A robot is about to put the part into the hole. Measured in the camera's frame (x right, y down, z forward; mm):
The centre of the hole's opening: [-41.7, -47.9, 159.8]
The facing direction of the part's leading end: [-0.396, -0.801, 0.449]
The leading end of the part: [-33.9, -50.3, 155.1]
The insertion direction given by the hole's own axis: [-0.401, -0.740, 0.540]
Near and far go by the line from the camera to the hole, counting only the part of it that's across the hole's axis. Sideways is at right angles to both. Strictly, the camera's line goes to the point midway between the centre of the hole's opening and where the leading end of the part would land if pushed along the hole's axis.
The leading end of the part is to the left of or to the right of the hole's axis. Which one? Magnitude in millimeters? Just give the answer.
Right, 7.7 mm

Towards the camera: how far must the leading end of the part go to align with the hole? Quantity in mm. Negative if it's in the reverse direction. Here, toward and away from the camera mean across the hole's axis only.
-3.9

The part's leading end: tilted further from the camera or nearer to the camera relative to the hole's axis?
Nearer
